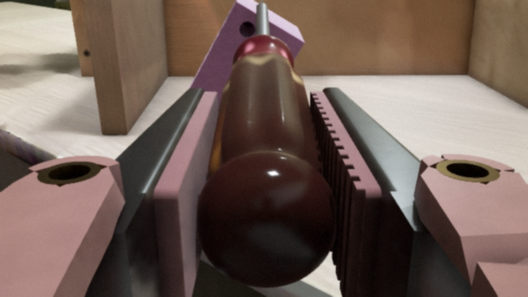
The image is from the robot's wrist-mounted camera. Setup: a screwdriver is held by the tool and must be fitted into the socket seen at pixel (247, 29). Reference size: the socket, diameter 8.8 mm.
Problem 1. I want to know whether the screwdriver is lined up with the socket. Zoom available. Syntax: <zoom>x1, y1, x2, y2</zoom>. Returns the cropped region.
<zoom>210, 0, 310, 100</zoom>
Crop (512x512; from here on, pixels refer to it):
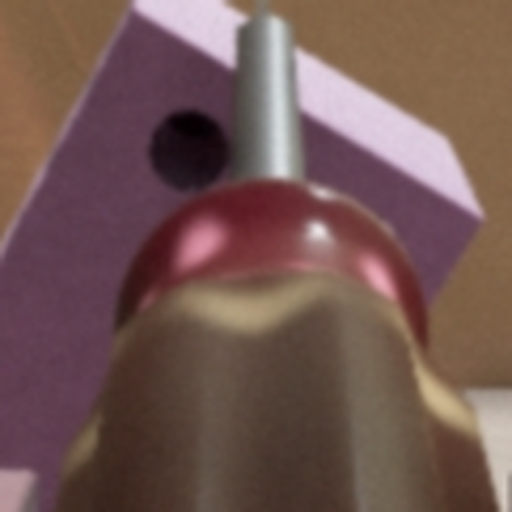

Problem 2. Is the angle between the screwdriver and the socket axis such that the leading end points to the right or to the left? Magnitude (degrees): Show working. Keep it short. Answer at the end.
Leading end at (264, 26)
50 mm back along its center line: (266, 139)
If it were straight, that would be at (268, 97)
The difference has a component of 1.7 px to the left
At about 11.99 px/mm, that's 1.7 / 11.99 = 0.1 mm
Its back end leans asin(0.1 / 50) = 0° that way
Final answer: 0 deg

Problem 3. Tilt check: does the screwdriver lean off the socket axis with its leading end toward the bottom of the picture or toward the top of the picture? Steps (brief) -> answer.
Leading end at (264, 26)
50 mm back along its center line: (266, 139)
If it were straight, that would be at (268, 97)
The difference has a component of 42.3 px toward the bottom of the picture
At about 12.29 px/mm, that's 42.3 / 12.29 = 3.4 mm
Its back end leans asin(3.4 / 50) = 4° that way, so its leading end points toward the top of the picture
Final answer: up

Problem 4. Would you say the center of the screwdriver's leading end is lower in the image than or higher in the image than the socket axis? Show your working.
Leading end at (264, 26), socket at (189, 151)
Gap along the axis ≈ 15.5 mm
Pushed straight in, it lands at (263, 9)
Its miss has a component of 142.5 px toward the top of the picture
Scale that way ≈ 9.39 px/mm
Offset = 142.5 / 9.39 = 15.2 mm
Final answer: higher

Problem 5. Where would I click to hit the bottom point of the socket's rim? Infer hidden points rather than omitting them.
(189, 192)

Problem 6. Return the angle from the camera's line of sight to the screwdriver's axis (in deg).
10 deg

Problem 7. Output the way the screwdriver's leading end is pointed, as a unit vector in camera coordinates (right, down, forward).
[-0.01, -0.47, 0.88]

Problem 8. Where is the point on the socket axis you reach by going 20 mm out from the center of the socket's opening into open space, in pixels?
(184, 184)

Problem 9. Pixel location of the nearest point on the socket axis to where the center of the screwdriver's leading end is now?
(185, 176)

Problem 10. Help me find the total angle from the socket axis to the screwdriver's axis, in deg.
4 deg
